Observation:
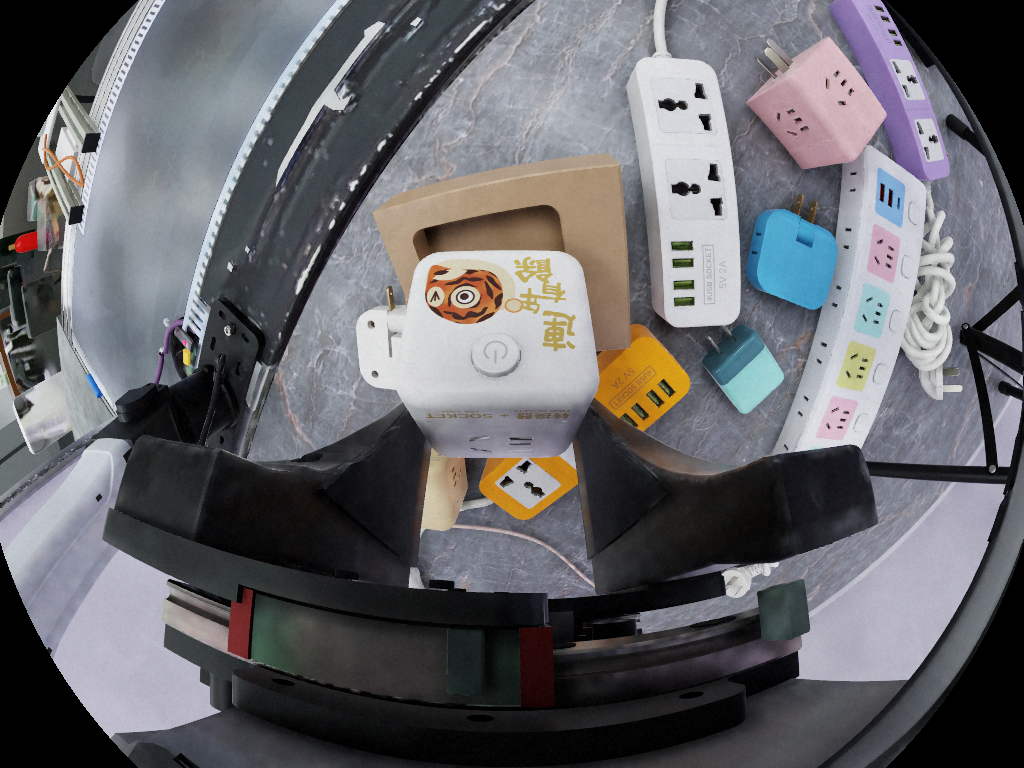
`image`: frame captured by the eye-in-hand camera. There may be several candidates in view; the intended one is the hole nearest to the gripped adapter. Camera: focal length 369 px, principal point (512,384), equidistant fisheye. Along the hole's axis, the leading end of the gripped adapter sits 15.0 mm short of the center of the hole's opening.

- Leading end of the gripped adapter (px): (499,298)
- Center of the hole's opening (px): (497,282)
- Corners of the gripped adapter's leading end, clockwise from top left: (428,249), (569,248), (553,336), (448,336)
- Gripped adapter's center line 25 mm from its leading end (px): (499,351)
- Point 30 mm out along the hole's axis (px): (487,320)
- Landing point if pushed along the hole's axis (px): (503,280)
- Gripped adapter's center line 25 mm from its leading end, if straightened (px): (492,334)
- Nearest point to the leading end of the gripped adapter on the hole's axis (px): (492,299)
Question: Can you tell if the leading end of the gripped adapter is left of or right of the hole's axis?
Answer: Right
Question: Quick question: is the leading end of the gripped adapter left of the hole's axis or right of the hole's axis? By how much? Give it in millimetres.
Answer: 3 mm right
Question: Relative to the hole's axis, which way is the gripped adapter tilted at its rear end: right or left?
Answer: Right
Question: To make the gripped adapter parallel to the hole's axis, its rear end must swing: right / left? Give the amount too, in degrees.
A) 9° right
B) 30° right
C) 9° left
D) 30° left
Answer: C
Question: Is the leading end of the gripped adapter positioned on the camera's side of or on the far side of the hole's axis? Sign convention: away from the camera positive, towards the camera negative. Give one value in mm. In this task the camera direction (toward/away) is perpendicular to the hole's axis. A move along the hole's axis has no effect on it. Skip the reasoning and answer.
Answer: -2
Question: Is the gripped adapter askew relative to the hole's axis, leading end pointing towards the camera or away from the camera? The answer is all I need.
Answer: Towards
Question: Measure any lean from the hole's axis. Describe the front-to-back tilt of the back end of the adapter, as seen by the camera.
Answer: Leaning away from the camera
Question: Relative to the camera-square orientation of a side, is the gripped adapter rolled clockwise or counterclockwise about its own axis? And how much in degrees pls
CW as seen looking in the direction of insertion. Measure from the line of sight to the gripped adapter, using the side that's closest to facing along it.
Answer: 2° counterclockwise
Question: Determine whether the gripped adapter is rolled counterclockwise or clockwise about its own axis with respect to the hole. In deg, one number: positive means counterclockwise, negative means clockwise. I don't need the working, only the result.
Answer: -13
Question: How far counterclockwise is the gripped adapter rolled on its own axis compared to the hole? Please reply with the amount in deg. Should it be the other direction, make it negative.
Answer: -13
